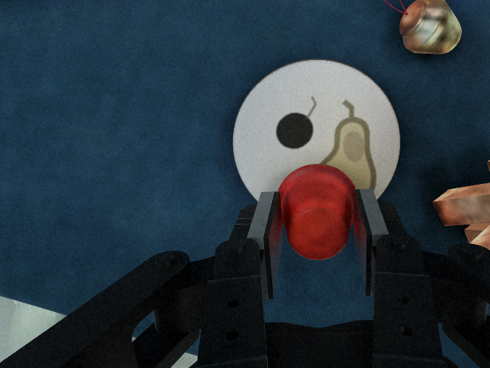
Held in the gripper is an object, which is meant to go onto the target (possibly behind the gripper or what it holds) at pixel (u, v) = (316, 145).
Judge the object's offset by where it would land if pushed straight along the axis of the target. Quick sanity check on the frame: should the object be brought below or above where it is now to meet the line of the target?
Above
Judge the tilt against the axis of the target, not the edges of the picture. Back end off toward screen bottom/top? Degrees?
Toward screen bottom, 9°
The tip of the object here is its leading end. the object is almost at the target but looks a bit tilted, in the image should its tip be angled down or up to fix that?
its tip should be angled down.
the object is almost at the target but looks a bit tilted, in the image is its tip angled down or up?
its tip is angled up.
